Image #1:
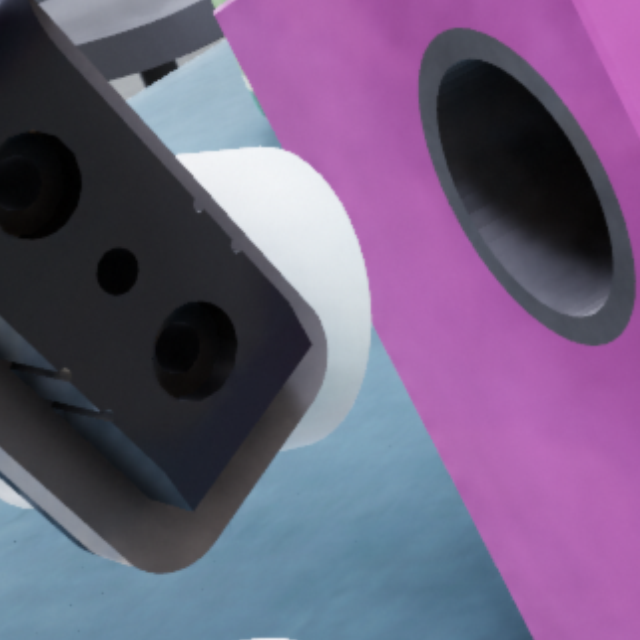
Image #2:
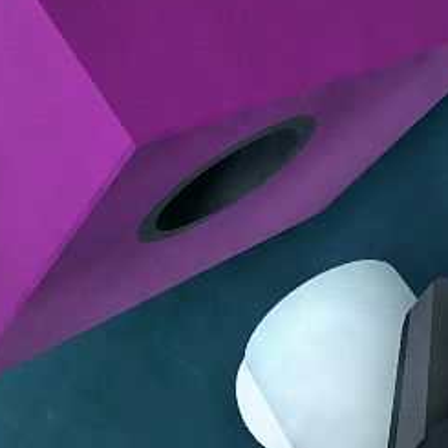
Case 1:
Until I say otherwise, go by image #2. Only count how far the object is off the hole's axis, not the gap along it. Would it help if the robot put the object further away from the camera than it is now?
Yes

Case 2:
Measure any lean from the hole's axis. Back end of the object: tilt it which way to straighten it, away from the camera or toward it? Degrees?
Away from the camera, 24°

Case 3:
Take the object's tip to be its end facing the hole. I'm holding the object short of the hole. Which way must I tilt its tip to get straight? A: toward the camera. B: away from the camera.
A

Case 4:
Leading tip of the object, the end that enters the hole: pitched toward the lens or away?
Away
